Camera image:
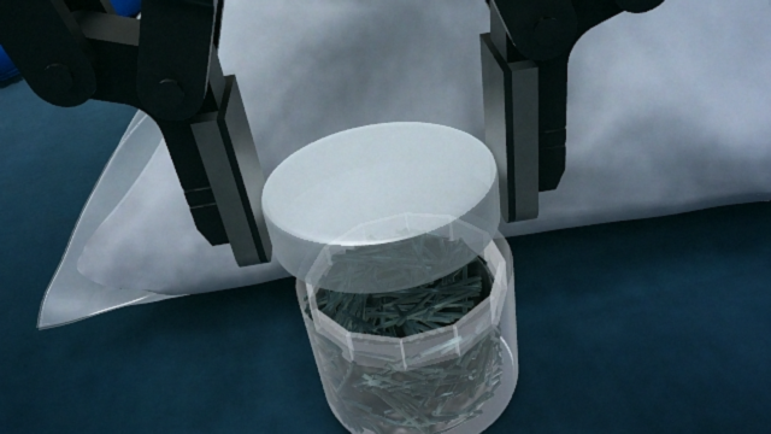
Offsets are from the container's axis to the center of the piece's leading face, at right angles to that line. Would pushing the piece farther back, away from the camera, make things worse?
Yes
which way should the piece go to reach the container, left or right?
right
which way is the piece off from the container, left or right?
left
